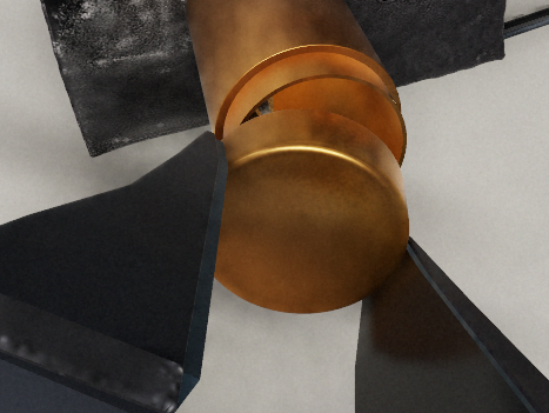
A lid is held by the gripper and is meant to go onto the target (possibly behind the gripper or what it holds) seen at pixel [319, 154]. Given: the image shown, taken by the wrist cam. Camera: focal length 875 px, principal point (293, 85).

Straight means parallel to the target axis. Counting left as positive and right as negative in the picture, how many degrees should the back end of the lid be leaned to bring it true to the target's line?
-12°

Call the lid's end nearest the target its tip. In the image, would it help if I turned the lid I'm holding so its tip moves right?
No

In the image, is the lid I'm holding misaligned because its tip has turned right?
Yes

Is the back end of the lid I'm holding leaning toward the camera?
Yes.

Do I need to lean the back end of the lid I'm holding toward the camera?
No.

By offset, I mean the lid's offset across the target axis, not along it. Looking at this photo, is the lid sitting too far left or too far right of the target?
It's sitting too far left.

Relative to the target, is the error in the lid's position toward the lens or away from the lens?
Away from the lens
